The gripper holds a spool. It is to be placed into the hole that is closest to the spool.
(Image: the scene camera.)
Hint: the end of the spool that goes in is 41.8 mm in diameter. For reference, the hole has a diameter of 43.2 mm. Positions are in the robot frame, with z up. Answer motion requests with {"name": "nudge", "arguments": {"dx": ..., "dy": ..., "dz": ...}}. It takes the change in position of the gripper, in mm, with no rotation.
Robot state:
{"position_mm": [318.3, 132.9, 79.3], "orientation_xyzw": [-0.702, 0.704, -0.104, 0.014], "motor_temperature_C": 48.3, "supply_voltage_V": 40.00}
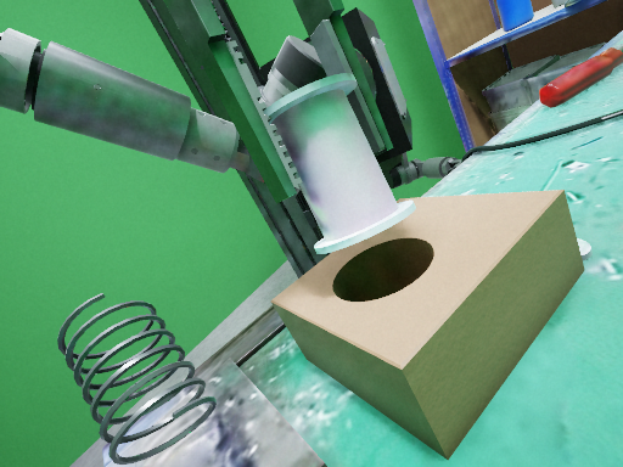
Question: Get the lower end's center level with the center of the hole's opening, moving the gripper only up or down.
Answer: {"name": "nudge", "arguments": {"dx": 0.0, "dy": 0.0, "dz": -17.6}}
